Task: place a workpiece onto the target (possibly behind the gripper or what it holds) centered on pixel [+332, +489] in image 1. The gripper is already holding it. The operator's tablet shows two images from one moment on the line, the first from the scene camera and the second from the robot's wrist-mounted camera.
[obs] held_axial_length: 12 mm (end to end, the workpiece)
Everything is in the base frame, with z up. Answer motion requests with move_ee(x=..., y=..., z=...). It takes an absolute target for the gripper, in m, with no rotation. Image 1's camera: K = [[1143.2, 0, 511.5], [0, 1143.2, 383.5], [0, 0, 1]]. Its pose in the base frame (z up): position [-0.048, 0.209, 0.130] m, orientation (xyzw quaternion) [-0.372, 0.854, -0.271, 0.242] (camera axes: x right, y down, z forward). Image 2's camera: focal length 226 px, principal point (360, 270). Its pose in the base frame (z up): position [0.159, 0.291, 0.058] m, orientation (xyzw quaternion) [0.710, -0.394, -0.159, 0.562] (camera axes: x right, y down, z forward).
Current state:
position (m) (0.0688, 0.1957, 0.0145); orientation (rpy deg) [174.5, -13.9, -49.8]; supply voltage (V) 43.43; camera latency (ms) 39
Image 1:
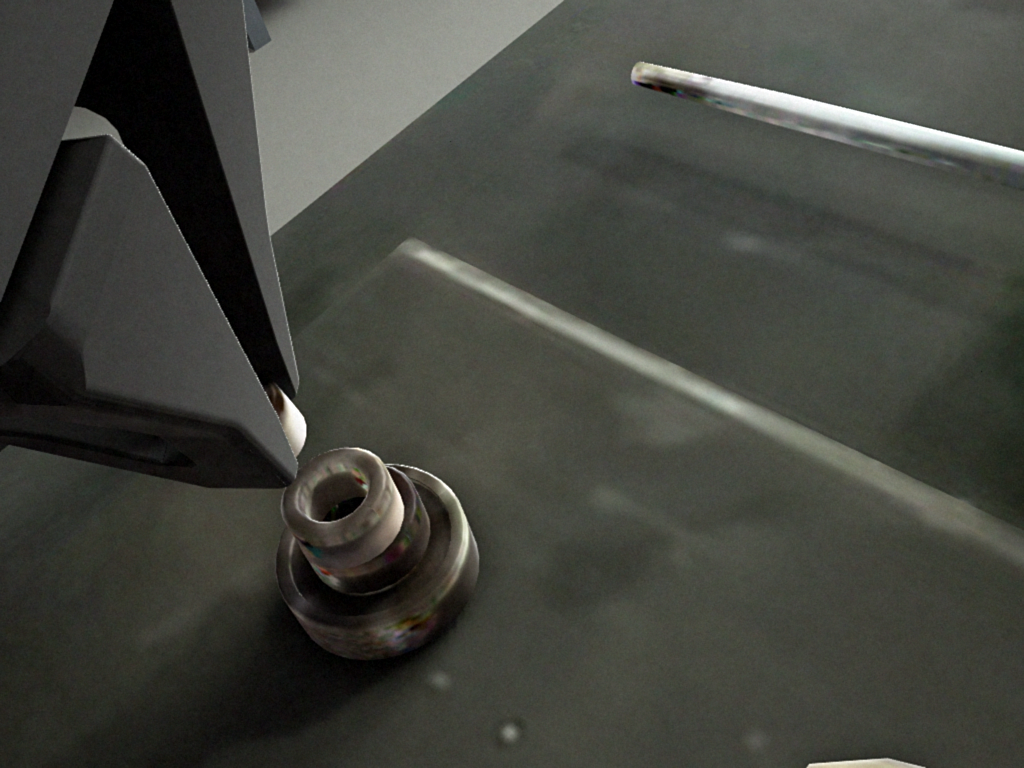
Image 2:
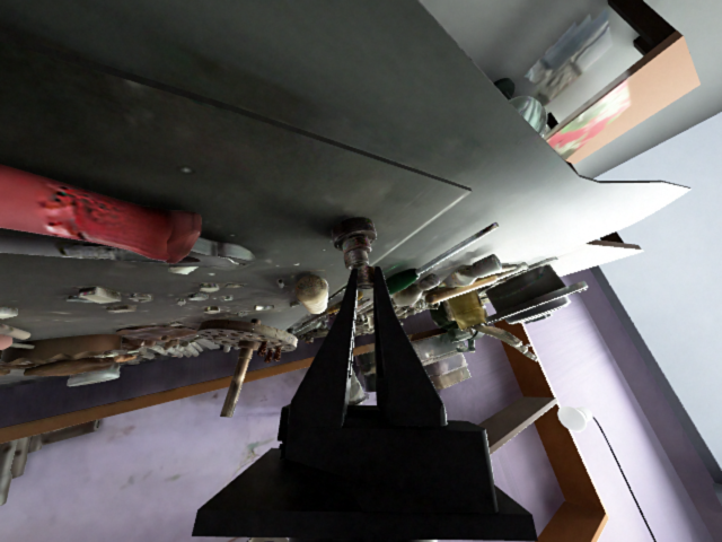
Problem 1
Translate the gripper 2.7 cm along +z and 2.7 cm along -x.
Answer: move_ee(x=0.0418, y=0.1957, z=0.0415)

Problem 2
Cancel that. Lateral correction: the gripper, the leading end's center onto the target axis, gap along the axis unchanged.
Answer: move_ee(x=0.0592, y=0.1931, z=0.0145)

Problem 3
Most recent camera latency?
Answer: 39 ms
